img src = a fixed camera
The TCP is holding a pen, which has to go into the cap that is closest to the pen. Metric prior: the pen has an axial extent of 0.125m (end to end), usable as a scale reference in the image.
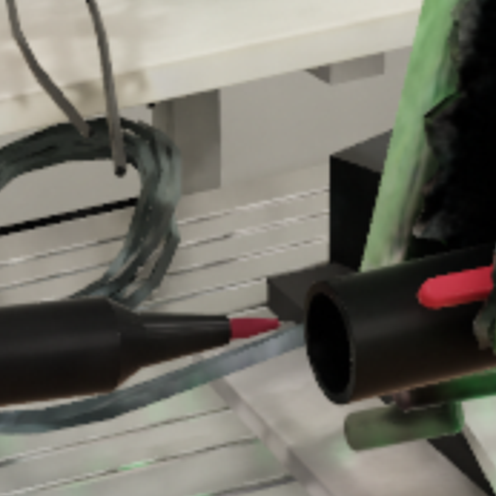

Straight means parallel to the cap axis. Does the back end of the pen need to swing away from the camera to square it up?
Yes
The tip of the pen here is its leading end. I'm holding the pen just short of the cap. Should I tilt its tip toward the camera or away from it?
Toward the camera.
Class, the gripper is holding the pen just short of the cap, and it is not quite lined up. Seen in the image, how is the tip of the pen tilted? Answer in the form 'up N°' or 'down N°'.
down 6°
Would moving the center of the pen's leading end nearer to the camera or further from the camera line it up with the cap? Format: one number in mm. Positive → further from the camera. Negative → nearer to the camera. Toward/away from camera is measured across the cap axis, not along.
-4.3
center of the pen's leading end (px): x=280, y=323
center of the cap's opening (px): x=328, y=343
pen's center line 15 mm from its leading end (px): x=116, y=342
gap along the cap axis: 2.2 mm
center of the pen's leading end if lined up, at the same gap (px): x=303, y=349
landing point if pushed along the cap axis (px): x=304, y=318
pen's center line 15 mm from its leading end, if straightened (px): x=116, y=362
